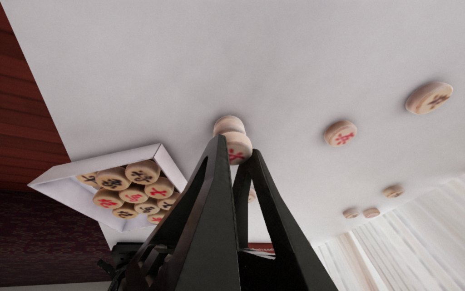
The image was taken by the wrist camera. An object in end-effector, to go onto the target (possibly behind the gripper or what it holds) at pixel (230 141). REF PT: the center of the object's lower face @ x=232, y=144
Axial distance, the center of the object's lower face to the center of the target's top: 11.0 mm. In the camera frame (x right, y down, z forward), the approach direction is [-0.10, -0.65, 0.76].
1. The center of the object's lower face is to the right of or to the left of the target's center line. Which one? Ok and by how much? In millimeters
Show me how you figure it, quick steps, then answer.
Leading end at x=232, y=144, target at x=230, y=141
Gap along the axis ≈ 11.0 mm
Pushed straight on, it lands at x=230, y=134
Its miss has a component of 1.3 px to the right
Scale that way ≈ 1.29 px/mm
Offset = 1.3 / 1.29 = 1.0 mm
Answer: 1.0 mm right
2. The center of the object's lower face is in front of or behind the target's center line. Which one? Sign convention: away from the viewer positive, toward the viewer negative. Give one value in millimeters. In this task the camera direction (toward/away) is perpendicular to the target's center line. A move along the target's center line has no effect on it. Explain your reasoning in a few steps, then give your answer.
Leading end at x=232, y=144, target at x=230, y=141
Gap along the axis ≈ 11.0 mm
Pushed straight on, it lands at x=230, y=134
Its miss has a component of 6.2 px toward the viewer
Scale that way ≈ 1.02 px/mm
Offset = 6.2 / 1.02 = 6.1 mm
Answer: -6.1
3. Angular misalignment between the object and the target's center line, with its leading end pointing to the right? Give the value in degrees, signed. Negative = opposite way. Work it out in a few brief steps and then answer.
Leading end at x=232, y=144
10 mm back along its center line: x=232, y=155
If it were straight, that would be at x=233, y=154
The difference has a component of 0.7 px to the left
At about 1.52 px/mm, that's 0.7 / 1.52 = 0.5 mm
Its back end leans asin(0.5 / 10) = 3° that way, so its leading end points to the right
Answer: 3
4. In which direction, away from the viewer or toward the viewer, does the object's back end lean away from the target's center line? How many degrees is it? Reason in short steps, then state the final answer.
Leading end at x=232, y=144
10 mm back along its center line: x=232, y=155
If it were straight, that would be at x=233, y=154
The difference has a component of 1.3 px away from the viewer
At about 1.09 px/mm, that's 1.3 / 1.09 = 1.2 mm
Its back end leans asin(1.2 / 10) = 7° that way, so its leading end points toward the viewer
Answer: 7° away
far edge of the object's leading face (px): x=233, y=155
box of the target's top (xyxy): [214, 127, 246, 153]
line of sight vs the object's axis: 47°
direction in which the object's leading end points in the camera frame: [-0.06, -0.74, 0.67]
